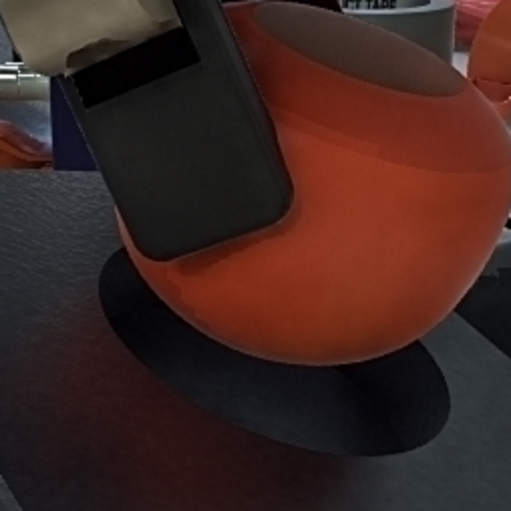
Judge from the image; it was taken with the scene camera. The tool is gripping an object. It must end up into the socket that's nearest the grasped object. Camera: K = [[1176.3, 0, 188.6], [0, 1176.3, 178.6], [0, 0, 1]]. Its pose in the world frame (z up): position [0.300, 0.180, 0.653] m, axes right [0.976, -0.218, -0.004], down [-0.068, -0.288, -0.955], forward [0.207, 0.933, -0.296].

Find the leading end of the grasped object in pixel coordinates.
[255, 305]

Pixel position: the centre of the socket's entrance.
[276, 332]

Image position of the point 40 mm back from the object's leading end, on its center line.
[345, 69]

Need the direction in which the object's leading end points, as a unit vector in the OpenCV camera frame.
[-0.30, 0.87, 0.39]

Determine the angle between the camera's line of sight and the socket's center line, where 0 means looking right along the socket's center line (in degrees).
63°

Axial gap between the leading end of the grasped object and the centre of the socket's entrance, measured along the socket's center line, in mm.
0.7 mm

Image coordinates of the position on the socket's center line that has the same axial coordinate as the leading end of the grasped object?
[277, 328]

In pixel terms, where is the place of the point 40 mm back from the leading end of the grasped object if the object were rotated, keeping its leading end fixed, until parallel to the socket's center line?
[353, 70]

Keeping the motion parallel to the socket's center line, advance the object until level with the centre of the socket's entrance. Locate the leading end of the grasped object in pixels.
[253, 308]

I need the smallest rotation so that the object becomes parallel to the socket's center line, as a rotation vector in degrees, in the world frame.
[0, 2, 0]

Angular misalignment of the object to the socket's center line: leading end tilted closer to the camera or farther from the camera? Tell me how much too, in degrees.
farther, 1°

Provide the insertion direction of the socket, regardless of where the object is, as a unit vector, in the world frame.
[-0.30, 0.17, -0.94]

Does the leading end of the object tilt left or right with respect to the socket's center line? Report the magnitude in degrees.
right, 1°

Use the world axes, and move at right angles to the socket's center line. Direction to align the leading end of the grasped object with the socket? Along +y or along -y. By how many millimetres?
-y, 5.6 mm

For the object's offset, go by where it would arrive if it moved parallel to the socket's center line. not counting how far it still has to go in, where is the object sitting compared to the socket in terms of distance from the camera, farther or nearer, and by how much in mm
farther, 4.1 mm

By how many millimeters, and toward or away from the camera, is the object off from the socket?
4.1 mm away from the camera.
